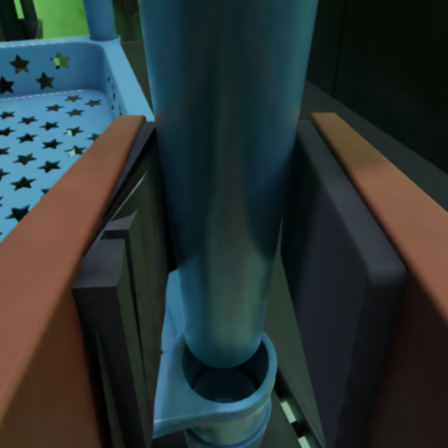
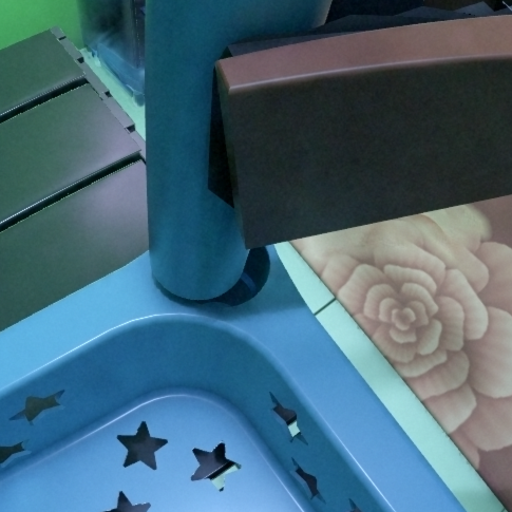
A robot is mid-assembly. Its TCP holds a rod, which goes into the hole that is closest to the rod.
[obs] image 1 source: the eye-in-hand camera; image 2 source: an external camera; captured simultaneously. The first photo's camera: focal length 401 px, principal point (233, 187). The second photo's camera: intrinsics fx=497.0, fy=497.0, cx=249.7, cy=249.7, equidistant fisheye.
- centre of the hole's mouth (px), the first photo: (225, 358)
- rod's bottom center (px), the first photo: (223, 332)
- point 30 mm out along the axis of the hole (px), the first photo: (227, 266)
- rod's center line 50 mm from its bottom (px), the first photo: (225, 157)
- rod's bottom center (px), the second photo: (196, 260)
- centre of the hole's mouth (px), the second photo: (220, 261)
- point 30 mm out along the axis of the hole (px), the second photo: (227, 155)
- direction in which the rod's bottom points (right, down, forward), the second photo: [-0.16, 0.54, 0.83]
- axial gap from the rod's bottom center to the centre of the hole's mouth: 2.7 mm
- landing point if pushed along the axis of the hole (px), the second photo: (196, 267)
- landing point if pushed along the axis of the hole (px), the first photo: (223, 339)

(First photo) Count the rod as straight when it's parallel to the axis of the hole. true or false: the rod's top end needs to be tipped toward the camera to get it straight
false

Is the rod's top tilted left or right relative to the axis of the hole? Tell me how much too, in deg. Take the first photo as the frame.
0.0 deg

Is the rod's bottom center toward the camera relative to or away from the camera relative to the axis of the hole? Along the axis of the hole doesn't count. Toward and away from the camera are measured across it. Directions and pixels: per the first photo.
away

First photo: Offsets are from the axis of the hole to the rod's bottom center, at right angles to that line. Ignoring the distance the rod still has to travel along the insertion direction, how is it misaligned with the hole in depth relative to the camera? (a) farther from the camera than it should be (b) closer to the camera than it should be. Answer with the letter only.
a
